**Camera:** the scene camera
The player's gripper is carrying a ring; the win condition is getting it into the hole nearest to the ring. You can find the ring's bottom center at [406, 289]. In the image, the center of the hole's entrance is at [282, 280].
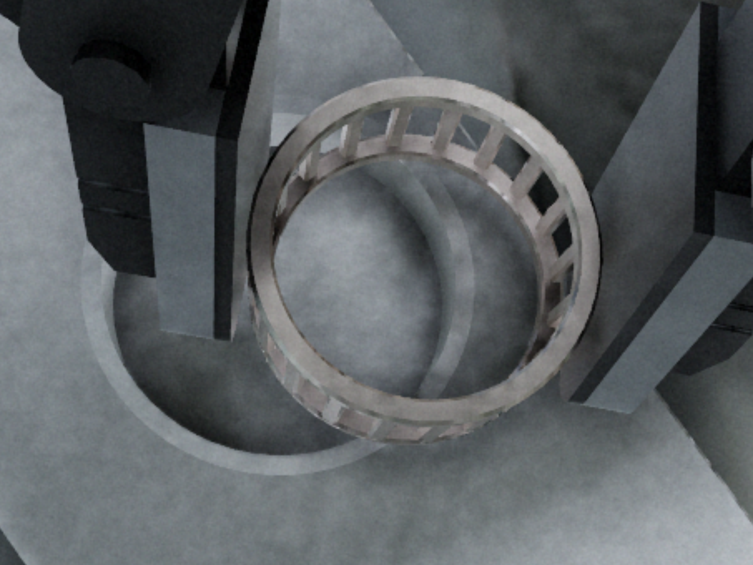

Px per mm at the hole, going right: 9.3

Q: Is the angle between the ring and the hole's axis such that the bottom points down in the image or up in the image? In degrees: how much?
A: 0°
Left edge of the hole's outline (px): [101, 273]
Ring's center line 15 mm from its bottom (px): [424, 254]

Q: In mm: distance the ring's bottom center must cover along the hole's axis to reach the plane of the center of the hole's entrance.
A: Can't tell exactly from nearly end-on: probably 0 to 12 mm. A side view would help.
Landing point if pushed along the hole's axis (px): [402, 298]

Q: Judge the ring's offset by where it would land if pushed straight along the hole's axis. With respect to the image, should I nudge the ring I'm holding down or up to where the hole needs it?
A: up

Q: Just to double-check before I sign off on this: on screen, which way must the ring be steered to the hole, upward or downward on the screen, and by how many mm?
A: Upward, 1.5 mm

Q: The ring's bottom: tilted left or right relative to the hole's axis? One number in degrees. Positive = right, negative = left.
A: 0

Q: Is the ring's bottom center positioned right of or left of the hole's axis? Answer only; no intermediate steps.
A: Right
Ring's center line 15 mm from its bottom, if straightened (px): [424, 253]
